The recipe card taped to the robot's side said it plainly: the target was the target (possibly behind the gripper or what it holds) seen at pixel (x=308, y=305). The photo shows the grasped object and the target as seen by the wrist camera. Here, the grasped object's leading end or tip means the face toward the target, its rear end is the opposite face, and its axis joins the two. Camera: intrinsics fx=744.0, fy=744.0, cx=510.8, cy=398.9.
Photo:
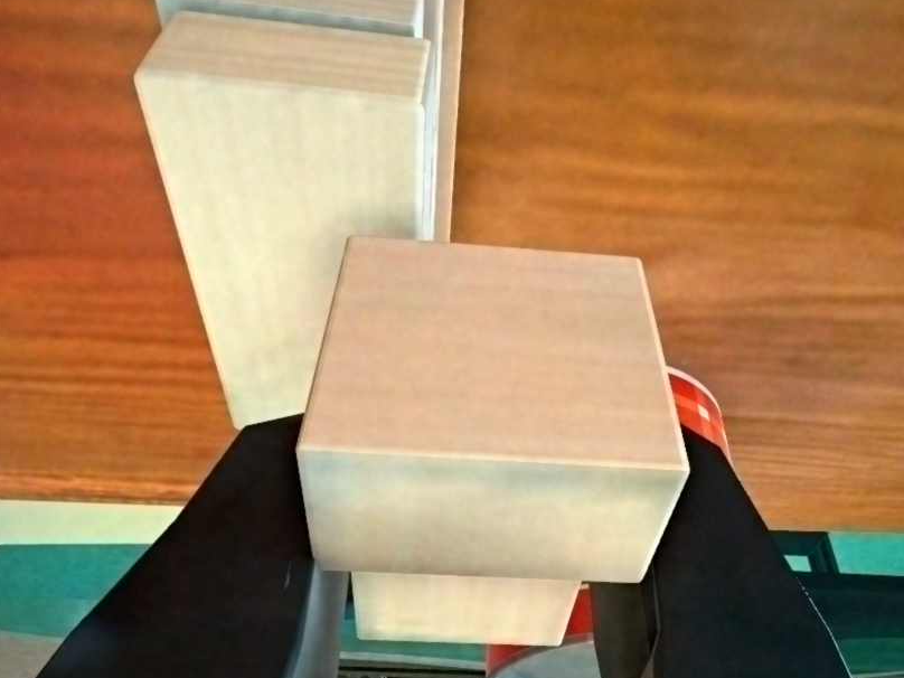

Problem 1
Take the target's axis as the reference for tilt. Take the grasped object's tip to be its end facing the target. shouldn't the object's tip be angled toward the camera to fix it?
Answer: yes

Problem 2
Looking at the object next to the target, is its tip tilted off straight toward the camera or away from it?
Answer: Its tip is tilted off away from the camera.

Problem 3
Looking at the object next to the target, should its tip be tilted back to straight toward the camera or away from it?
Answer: Its tip should be tilted back toward the camera.

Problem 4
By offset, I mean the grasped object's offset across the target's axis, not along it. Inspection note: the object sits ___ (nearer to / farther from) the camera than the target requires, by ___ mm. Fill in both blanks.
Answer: Farther from, 4 mm

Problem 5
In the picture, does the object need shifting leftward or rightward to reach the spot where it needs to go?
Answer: It needs shifting leftward.
